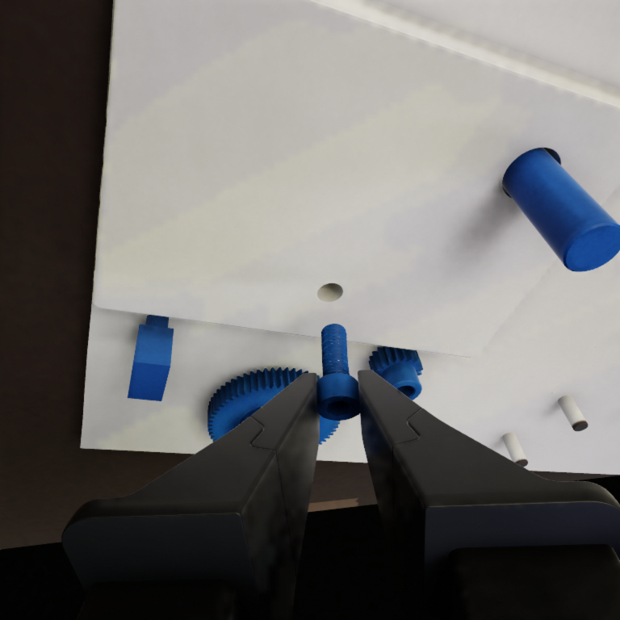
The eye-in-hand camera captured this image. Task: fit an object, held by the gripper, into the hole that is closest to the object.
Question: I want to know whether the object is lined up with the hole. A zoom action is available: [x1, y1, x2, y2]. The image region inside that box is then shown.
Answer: [220, 240, 420, 440]
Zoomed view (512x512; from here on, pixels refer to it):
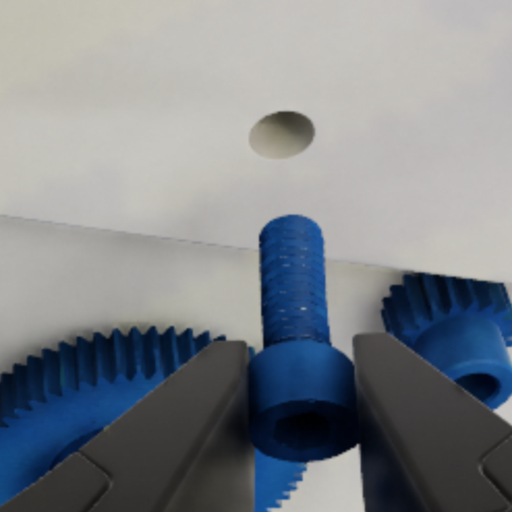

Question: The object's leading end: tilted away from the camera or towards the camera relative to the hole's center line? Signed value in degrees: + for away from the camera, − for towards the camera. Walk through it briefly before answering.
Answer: If it were straight, the object would be seen about 49° from end-on
It's seen about 49° from end-on
Its rear end leans 49 - 49 = 0°
Answer: 0

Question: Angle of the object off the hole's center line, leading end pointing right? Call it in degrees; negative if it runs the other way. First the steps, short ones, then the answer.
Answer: Leading end at [291, 236]
20 mm back along its center line: [300, 372]
If it were straight, that would be at [321, 368]
The difference has a component of 21.5 px left
At about 9.03 px/mm, that's 21.5 / 9.03 = 2.4 mm
Its rear end leans asin(2.4 / 20) = 7° that way, so its leading end points right
Answer: +7

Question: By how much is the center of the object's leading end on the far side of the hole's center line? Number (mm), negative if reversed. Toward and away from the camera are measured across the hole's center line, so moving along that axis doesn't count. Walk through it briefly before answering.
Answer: Leading end at [291, 236], hole at [281, 136]
Gap along the axis ≈ 21.6 mm
Pushed straight in, it lands at [264, 117]
Its miss has a component of 22.1 px towards the camera
Scale that way ≈ 5.38 px/mm
Offset = 22.1 / 5.38 = 4.1 mm
Answer: -4.1

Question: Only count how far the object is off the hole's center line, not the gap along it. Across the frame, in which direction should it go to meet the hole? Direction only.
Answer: right
